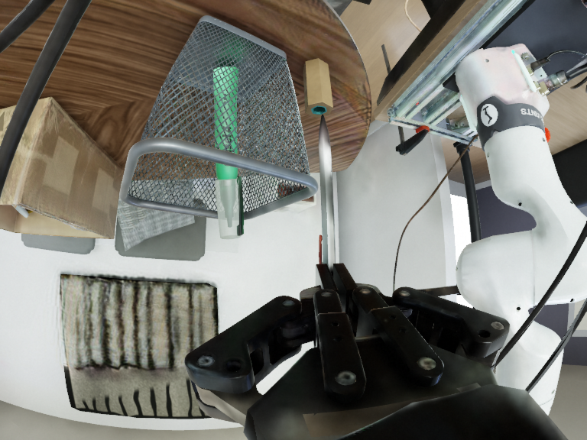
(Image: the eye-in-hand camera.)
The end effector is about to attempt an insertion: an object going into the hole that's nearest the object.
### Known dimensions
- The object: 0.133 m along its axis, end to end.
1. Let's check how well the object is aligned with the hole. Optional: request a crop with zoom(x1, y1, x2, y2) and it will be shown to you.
zoom(280, 70, 380, 170)
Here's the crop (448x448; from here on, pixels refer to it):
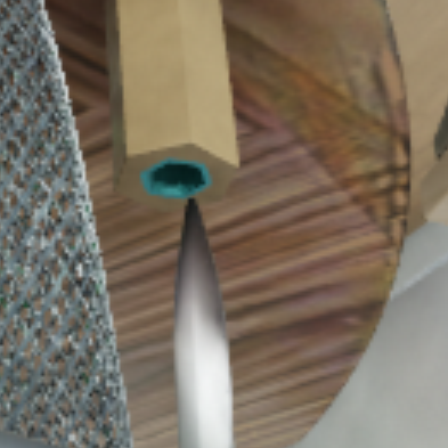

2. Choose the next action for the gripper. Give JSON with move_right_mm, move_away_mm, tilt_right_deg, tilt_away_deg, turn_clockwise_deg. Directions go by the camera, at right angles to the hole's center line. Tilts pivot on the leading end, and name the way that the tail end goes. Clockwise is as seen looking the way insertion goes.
{"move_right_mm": -2.2, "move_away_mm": -3.0, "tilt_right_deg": 1, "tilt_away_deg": -5, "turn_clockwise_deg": 0}

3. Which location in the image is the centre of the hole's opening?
[176, 179]

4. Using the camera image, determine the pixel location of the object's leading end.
[191, 200]

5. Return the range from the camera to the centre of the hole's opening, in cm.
19.5 cm

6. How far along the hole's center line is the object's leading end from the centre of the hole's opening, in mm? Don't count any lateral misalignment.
2.2 mm

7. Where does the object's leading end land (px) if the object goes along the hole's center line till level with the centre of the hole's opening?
[190, 188]
